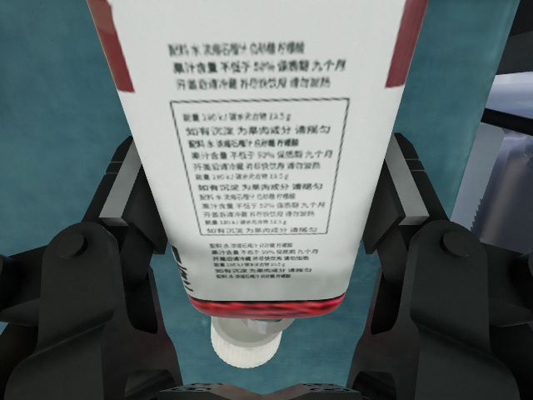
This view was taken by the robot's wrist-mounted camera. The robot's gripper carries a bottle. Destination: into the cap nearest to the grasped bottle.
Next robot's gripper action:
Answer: Swing the bottle's rear end 7 degrees right and 13 degrees farther from the camera, pivoting on its leading end. Shift the bottle 9.7 mm left and 0.9 mm closer to the camera. Then slide it straight in.
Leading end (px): (267, 303)
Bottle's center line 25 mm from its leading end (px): (267, 273)
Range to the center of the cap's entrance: 15.0 cm
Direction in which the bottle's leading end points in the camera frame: [0.02, 0.82, 0.57]
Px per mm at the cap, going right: 1.8
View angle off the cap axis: 42 degrees
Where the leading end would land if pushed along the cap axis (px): (265, 315)
